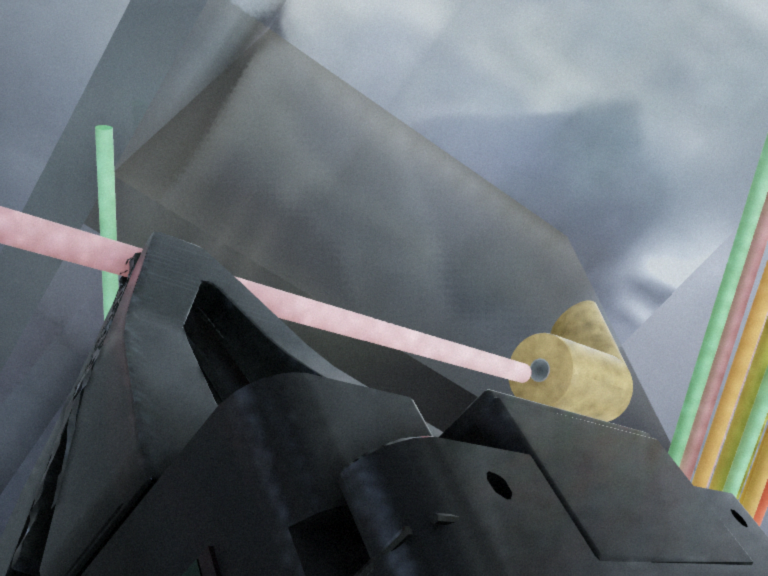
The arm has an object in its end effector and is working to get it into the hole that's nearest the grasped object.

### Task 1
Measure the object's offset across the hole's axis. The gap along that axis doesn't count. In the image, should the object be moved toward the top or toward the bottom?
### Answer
Top
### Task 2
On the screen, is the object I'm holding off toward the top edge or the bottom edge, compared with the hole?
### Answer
bottom
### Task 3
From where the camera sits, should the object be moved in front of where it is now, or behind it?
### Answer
behind
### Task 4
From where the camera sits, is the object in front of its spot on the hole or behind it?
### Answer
in front
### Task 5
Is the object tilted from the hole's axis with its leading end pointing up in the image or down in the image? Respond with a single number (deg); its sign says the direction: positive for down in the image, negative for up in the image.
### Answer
0
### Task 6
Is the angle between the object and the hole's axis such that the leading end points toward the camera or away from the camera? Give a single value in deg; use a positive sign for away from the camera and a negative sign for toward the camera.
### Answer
0
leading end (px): (522, 373)
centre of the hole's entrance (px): (539, 370)
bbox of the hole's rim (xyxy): [530, 359, 548, 380]
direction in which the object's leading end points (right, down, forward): [0.68, 0.24, 0.69]
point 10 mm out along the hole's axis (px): (521, 365)
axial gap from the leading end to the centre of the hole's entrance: 10.6 mm
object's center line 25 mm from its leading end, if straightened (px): (473, 359)
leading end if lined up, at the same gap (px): (520, 364)
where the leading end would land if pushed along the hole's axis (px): (541, 378)
